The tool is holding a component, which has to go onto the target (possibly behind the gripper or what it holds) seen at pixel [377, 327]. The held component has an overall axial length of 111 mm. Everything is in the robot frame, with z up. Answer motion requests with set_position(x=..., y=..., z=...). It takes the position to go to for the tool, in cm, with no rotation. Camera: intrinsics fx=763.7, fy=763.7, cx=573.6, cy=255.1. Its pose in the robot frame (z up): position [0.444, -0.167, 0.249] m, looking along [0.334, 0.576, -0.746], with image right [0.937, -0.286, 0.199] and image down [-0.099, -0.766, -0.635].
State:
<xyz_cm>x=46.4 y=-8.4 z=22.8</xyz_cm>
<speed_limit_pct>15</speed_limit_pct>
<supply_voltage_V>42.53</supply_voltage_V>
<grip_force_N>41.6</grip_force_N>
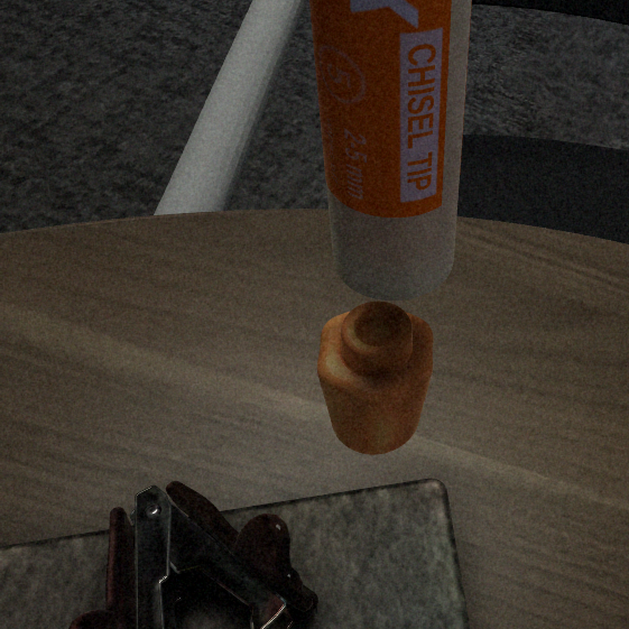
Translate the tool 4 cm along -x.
set_position(x=42.4, y=-8.4, z=22.8)

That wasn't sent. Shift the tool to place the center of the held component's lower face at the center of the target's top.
set_position(x=46.1, y=-8.8, z=21.7)
